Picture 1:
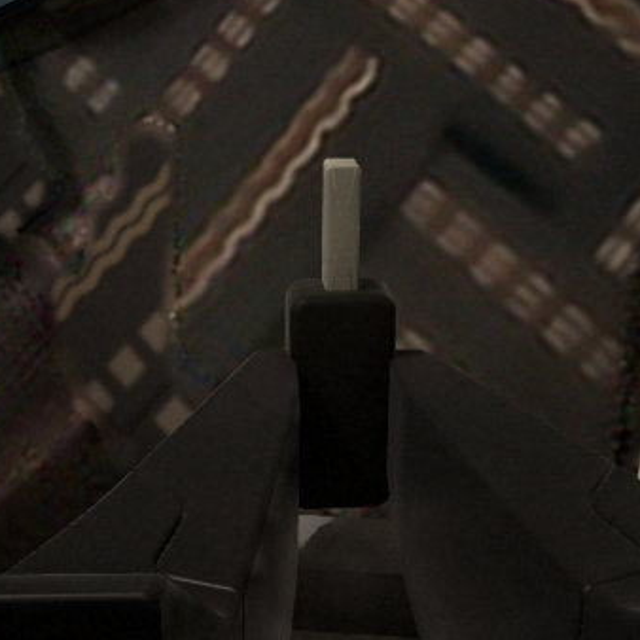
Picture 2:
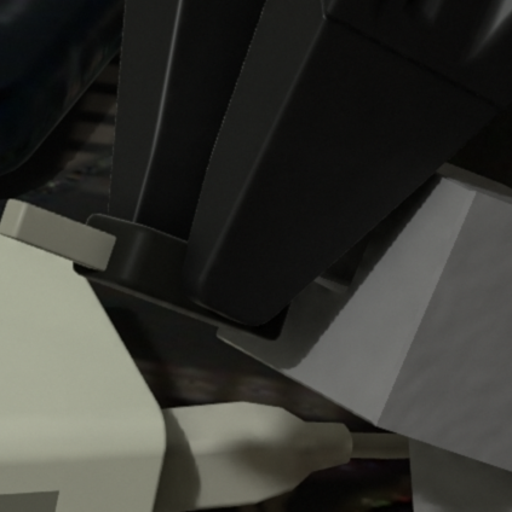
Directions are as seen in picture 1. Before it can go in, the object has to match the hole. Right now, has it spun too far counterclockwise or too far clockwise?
counterclockwise
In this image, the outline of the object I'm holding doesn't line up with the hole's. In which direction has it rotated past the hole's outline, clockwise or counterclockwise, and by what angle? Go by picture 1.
Counterclockwise, 8°.
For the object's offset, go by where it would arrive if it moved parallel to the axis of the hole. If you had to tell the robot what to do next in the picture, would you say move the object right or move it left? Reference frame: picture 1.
I'd say move it right.
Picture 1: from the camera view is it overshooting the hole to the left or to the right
to the left
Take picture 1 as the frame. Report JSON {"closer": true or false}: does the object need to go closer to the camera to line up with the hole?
{"closer": true}
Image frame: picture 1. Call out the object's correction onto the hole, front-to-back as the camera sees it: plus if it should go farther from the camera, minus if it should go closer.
-10 mm
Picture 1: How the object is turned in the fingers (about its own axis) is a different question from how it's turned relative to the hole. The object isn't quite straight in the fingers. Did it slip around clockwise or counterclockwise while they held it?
It slipped around counterclockwise, 2 degrees.
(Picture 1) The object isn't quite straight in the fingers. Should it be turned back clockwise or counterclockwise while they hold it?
It should be turned back clockwise, 2 degrees.
